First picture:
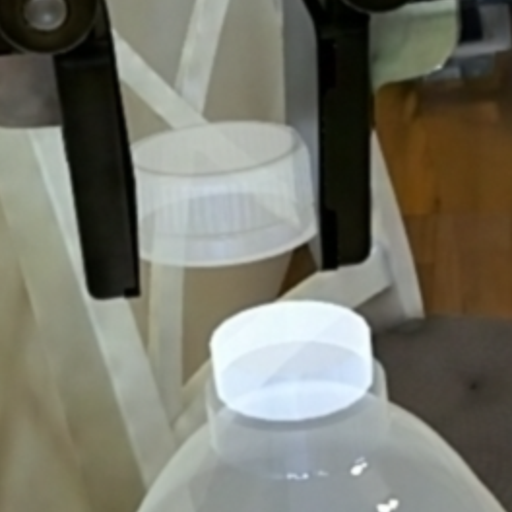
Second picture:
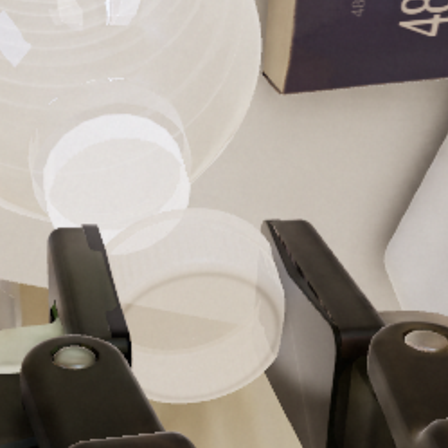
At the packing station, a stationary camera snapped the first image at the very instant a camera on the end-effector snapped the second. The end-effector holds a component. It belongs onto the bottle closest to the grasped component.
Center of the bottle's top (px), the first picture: (289, 335)
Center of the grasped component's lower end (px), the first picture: (221, 226)
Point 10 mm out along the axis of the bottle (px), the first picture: (282, 267)
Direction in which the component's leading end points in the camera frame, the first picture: [0.10, 0.96, 0.24]
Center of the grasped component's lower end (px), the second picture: (180, 285)
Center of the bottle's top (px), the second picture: (118, 199)
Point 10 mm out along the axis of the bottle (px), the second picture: (128, 239)
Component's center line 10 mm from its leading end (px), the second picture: (192, 332)
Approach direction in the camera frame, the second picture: [-0.08, -0.65, 0.76]
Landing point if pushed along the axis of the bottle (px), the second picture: (162, 222)
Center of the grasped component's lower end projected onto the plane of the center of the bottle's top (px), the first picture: (233, 328)

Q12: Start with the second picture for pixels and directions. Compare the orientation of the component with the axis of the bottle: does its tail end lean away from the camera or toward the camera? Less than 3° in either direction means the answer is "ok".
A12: ok

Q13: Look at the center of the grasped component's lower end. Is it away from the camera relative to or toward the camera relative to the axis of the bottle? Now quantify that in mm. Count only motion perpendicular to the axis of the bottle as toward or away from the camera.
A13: Away, 6.5 mm

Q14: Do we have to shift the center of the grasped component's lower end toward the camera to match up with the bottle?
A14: Yes

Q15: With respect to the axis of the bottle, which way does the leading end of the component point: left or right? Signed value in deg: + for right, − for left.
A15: 1

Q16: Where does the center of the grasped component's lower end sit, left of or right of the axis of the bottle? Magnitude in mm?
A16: Right, 5.5 mm

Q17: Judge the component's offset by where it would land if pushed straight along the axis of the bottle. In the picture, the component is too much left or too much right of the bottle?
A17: Too much right
